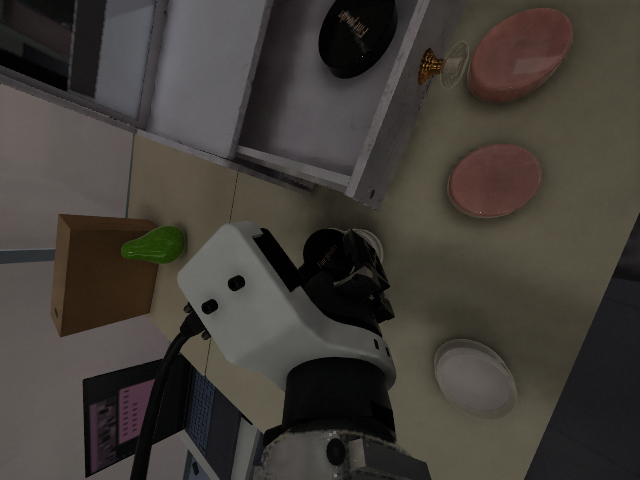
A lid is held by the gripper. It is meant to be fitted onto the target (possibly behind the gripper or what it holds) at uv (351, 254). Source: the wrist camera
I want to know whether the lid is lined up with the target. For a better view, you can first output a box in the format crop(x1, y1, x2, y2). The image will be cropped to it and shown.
crop(270, 190, 420, 340)
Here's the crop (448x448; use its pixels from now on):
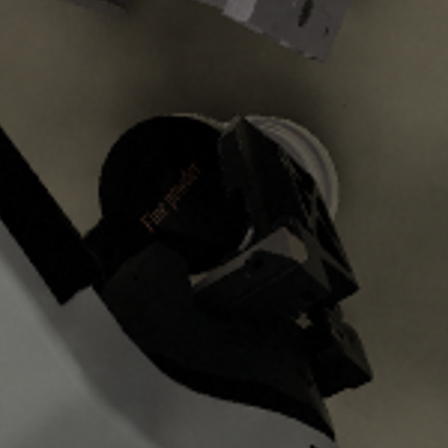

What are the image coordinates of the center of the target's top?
(244, 193)

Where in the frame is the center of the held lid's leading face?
(183, 191)

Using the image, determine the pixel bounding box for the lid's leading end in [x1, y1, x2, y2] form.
[112, 113, 260, 266]

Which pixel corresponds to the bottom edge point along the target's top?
(259, 267)

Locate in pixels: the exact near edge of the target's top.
(317, 179)

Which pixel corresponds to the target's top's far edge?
(179, 206)

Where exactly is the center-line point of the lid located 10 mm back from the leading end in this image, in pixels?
(173, 196)

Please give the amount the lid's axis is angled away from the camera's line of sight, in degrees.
20

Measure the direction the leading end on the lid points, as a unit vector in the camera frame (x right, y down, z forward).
[0.36, -0.10, 0.93]

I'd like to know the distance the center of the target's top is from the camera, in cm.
19.7 cm

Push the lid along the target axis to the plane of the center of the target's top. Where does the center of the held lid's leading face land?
(190, 189)

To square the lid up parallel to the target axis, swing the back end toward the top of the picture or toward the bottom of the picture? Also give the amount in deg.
7° up

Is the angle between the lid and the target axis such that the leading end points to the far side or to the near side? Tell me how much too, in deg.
6° to the far side

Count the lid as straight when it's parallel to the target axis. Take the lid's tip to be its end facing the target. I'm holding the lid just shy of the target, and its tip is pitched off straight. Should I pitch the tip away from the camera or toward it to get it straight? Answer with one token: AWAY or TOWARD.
TOWARD

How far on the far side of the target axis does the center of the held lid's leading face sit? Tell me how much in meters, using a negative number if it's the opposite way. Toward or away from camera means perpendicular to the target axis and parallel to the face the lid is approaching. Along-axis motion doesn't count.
0.0187

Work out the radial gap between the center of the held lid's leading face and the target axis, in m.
0.0193
